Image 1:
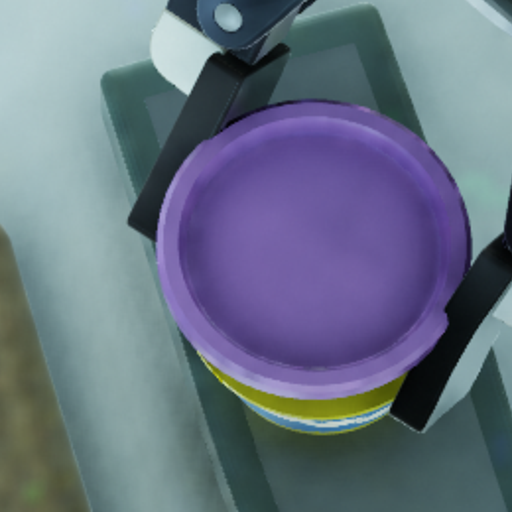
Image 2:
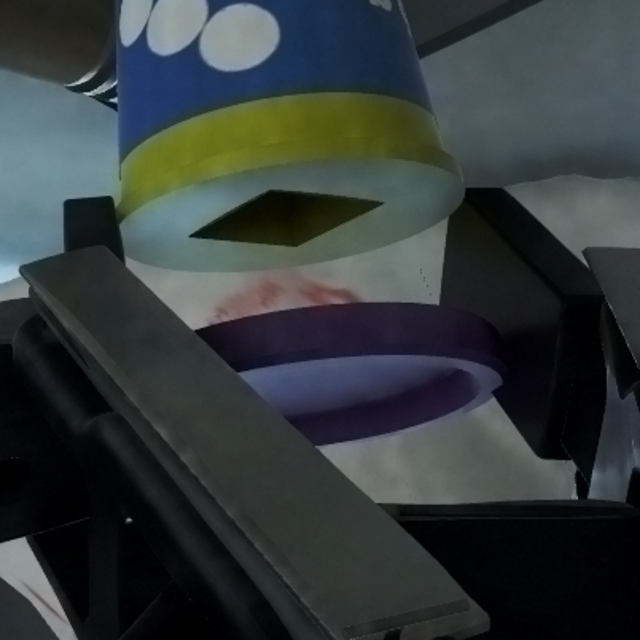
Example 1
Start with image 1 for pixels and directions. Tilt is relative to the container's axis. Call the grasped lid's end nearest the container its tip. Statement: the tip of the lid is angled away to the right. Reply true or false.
false

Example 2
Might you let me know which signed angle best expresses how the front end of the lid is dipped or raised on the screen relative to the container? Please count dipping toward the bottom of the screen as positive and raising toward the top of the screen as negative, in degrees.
+4°

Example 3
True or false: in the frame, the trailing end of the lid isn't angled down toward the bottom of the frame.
True

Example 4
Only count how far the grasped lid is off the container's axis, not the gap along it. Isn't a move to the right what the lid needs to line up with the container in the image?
Yes

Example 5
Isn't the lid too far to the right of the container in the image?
No

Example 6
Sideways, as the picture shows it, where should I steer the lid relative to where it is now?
Further right
